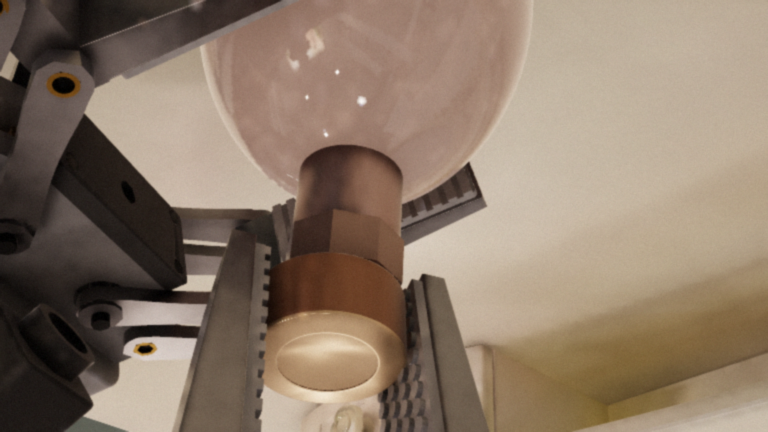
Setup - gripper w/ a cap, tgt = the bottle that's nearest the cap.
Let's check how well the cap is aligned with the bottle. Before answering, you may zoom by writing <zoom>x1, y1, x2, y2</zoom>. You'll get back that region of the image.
<zoom>210, 170, 450, 410</zoom>
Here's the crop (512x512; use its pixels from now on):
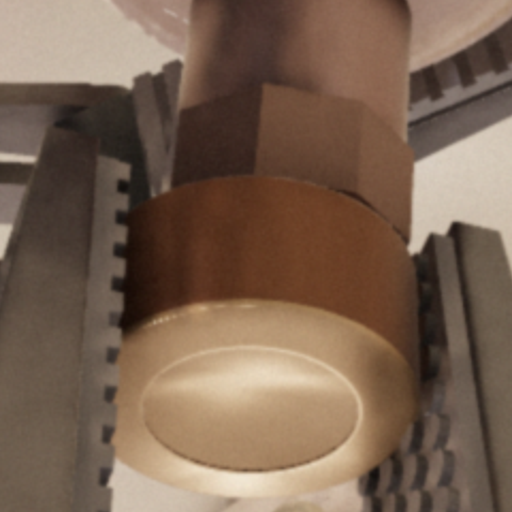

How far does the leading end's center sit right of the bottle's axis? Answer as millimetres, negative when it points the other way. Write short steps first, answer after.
Leading end at [255, 277], bottle at [279, 246]
Gap along the axis ≈ 3.4 mm
Pushed straight on, it lands at [258, 245]
Its miss has a component of 21.1 px left
Scale that way ≈ 10.93 px/mm
Offset = 21.1 / 10.93 = 1.9 mm
Answer: -1.9

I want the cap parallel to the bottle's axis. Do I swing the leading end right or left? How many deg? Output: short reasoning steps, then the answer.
Leading end at [255, 277]
10 mm back along its center line: [251, 368]
If it were straight, that would be at [245, 377]
The difference has a component of 5.5 px right
At about 11.48 px/mm, that's 5.5 / 11.48 = 0.5 mm
Its rear end leans asin(0.5 / 10) = 3° that way, so its leading end points left
Answer: Right, 3 degrees

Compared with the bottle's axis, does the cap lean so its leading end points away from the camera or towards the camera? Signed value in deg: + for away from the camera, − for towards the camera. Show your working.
Leading end at [255, 277]
10 mm back along its center line: [251, 368]
If it were straight, that would be at [245, 377]
The difference has a component of 7.7 px towards the camera
At about 5.26 px/mm, that's 7.7 / 5.26 = 1.5 mm
Its rear end leans asin(1.5 / 10) = 9° that way, so its leading end points away from the camera
Answer: 9

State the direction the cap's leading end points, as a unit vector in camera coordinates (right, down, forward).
[-0.01, -0.72, 0.69]

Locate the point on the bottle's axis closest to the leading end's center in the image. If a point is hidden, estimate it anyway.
[276, 279]
